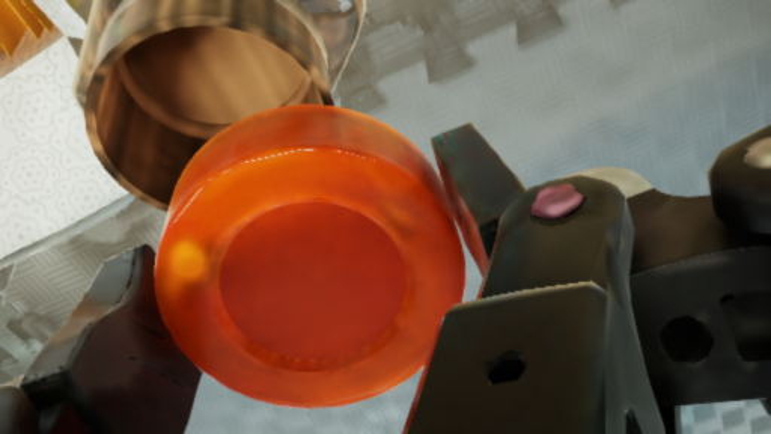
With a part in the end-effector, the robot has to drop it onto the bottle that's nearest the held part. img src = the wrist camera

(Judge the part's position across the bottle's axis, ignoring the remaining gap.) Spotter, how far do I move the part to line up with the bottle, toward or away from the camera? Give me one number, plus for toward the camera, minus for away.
+14.0 mm
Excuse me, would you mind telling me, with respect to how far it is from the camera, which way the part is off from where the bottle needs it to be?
Too far from the camera
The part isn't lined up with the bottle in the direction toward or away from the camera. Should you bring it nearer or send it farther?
Nearer
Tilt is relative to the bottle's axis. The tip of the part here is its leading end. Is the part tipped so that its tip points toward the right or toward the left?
Its tip points toward the right.
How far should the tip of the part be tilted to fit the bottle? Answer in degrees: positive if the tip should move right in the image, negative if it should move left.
-4°
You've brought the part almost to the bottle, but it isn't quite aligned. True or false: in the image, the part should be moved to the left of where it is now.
True
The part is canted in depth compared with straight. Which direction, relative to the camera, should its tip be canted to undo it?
Toward the camera
